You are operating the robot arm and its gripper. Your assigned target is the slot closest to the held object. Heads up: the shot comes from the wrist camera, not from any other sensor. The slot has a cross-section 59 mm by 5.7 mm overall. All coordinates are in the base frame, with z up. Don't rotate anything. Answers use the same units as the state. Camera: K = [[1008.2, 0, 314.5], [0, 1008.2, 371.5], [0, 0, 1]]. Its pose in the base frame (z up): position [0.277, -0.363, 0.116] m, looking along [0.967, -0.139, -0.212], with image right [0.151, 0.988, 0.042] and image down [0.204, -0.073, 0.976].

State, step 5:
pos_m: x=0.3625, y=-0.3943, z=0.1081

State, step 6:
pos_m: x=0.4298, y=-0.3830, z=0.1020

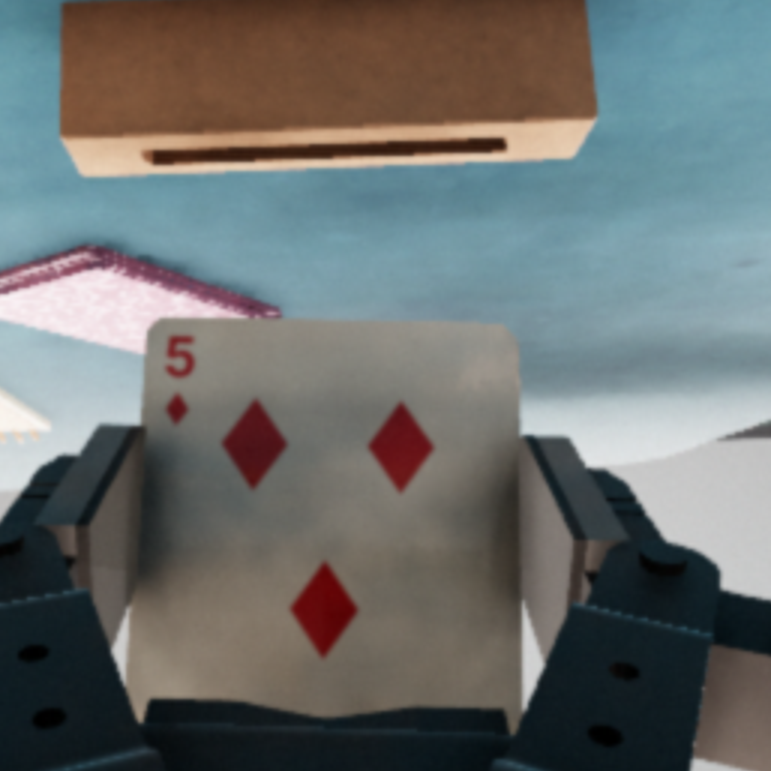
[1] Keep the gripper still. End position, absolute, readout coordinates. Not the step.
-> x=0.4298, y=-0.3830, z=0.1020
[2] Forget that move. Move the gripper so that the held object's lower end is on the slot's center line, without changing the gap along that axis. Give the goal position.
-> x=0.4278, y=-0.3826, z=0.1020
